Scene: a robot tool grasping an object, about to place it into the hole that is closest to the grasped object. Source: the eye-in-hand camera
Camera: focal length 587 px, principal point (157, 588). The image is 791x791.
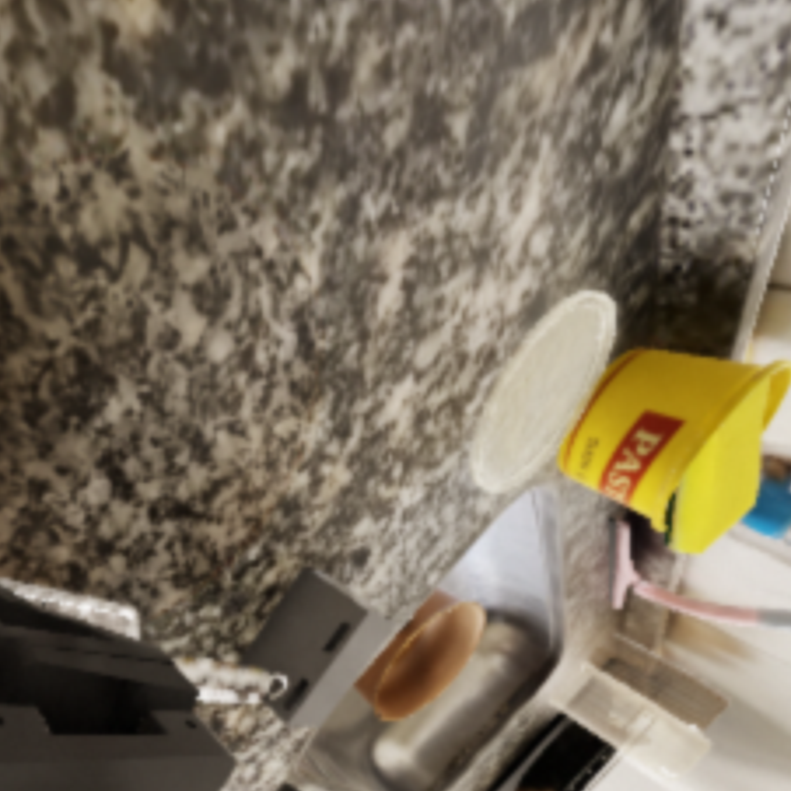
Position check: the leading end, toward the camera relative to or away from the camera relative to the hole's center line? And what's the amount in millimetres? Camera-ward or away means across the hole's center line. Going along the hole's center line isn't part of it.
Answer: Can't tell exactly from this view: somewhere between 8.0 mm toward and 2.0 mm away. I'd look again from closer, or from another side.

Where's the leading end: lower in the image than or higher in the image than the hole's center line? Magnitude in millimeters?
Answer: higher, 2.5 mm

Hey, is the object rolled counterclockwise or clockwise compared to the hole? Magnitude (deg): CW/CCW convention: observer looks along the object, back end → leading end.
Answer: Can't tell exactly from this view: somewhere between 25.0° clockwise and 3.0° counterclockwise. I'd look again from closer, or from another side.
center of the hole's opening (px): (295, 694)
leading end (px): (284, 688)

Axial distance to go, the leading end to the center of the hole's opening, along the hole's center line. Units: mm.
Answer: Can't tell exactly from this far: roughly 0 to 17 mm. A closer look would help.
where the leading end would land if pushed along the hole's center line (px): (296, 690)
